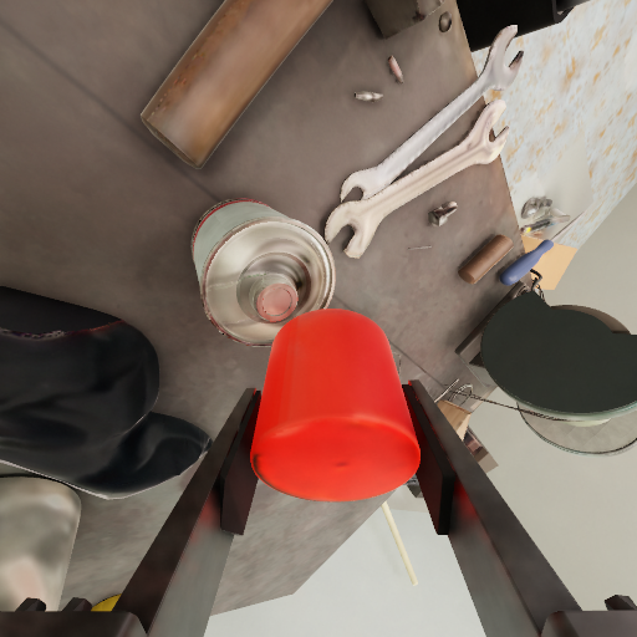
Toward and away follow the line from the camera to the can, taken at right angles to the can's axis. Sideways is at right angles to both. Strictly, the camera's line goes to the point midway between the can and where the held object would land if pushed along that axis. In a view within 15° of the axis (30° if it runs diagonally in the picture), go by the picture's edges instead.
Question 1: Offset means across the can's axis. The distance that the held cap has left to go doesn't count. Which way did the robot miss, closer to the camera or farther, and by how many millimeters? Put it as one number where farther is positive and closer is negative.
+28 mm
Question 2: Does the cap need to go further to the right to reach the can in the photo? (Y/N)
N
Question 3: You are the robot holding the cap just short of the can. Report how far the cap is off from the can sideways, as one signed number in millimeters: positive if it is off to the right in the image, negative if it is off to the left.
+4 mm
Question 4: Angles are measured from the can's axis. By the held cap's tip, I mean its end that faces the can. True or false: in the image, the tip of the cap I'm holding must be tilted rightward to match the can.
False
